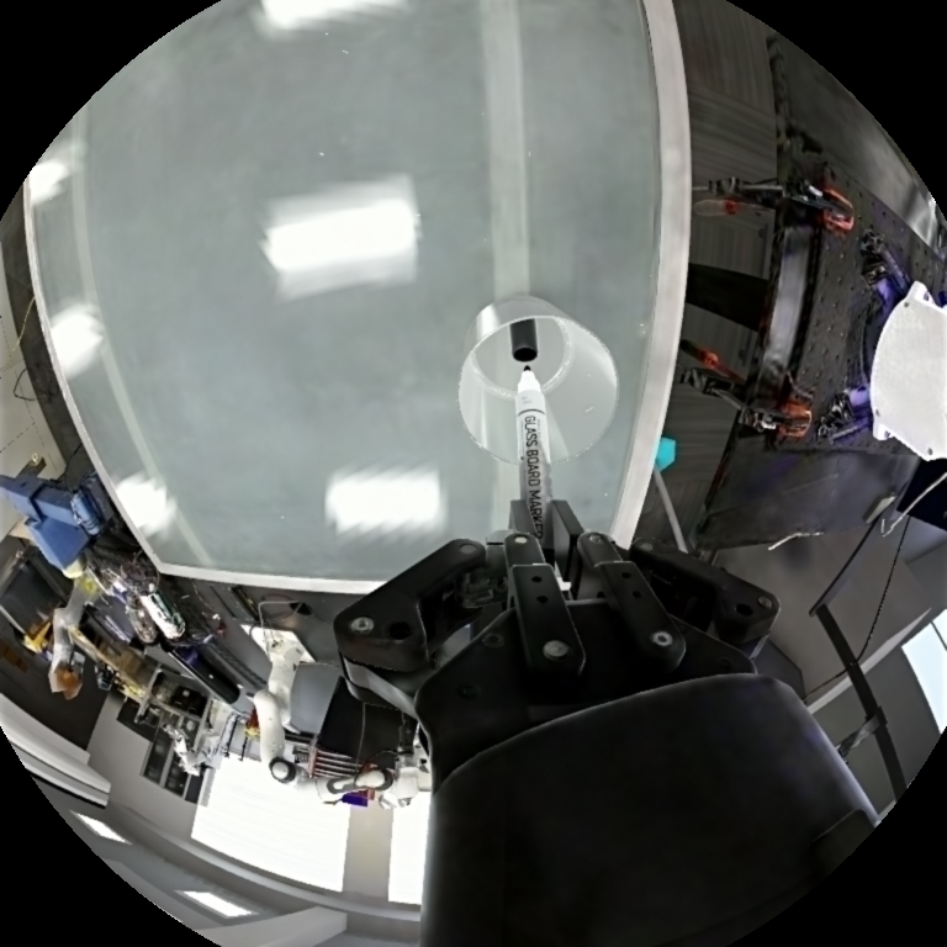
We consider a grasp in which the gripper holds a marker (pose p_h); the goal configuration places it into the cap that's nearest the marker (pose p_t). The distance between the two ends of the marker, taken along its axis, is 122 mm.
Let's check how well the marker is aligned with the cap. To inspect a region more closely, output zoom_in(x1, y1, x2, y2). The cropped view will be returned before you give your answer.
zoom_in(460, 320, 590, 450)
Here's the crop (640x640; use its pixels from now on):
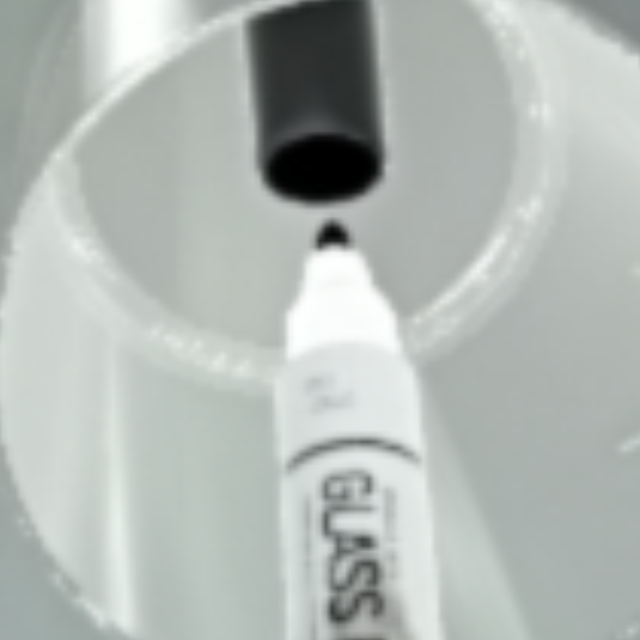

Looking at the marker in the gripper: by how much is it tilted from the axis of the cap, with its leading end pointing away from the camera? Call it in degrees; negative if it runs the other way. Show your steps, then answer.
Leading end at (331, 223)
50 mm back along its center line: (360, 583)
If it were straight, that would be at (358, 606)
The difference has a component of 20.2 px toward the camera
At about 3.87 px/mm, that's 20.2 / 3.87 = 5.2 mm
Its tail end leans asin(5.2 / 50) = 6° that way, so its leading end points away from the camera
Answer: 6

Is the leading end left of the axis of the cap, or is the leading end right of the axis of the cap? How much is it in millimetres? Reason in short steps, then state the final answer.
Leading end at (331, 223), cap at (322, 168)
Gap along the axis ≈ 7.2 mm
Pushed straight in, it lands at (327, 175)
Its miss has a component of 4.2 px right
Scale that way ≈ 8.27 px/mm
Offset = 4.2 / 8.27 = 0.5 mm
Answer: right, 0.5 mm
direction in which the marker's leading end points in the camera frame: [0.02, -0.90, 0.43]
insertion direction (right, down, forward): [0.01, -0.94, 0.33]
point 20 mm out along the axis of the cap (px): (333, 305)
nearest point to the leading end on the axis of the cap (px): (326, 216)
